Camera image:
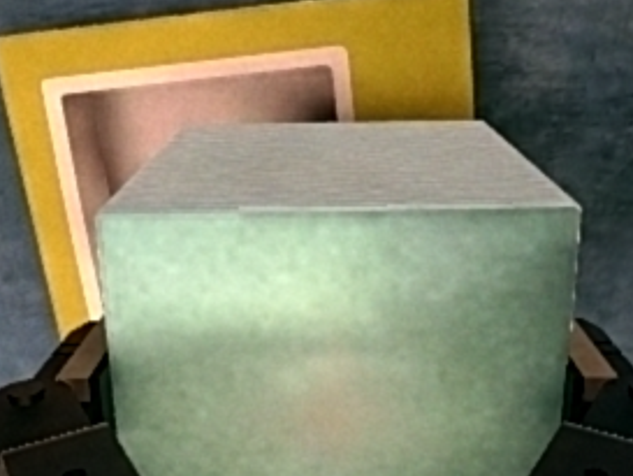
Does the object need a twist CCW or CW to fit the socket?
It needs a 5° twist CCW.
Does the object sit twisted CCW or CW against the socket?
It sits twisted 5° CW.
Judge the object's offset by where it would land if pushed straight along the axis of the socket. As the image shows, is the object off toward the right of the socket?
Yes
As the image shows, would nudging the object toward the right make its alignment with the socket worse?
Yes
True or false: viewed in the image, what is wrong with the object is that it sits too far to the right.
True
